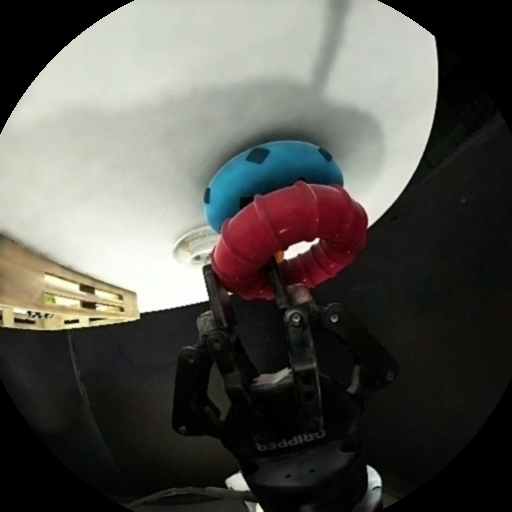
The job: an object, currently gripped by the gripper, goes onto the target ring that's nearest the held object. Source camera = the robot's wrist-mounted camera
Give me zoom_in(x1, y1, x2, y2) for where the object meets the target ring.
zoom_in(130, 130, 370, 370)
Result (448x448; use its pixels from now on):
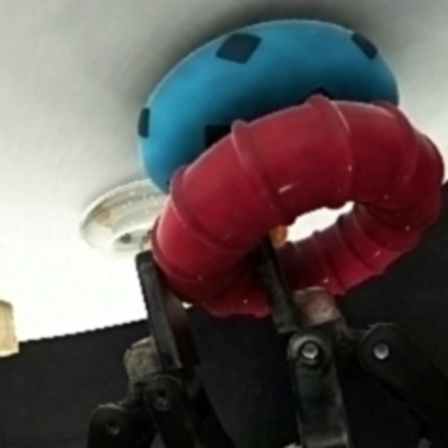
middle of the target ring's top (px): [285, 166]
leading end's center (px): [291, 195]
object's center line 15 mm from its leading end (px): [306, 231]
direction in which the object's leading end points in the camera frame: [-0.24, -0.82, 0.51]
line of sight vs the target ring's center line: 67°
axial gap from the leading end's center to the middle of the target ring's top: 11.2 mm
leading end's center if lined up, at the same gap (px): [295, 195]
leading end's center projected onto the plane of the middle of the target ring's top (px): [282, 166]
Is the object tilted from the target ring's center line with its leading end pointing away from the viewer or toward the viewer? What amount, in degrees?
15° away
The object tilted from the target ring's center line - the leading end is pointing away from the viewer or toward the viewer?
away
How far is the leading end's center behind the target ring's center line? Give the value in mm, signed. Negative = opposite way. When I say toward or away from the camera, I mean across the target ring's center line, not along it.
-0.8
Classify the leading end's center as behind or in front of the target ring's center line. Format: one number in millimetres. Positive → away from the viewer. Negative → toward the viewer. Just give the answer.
-0.8
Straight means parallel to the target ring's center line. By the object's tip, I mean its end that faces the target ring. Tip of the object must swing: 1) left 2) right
2
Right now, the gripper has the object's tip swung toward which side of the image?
Left
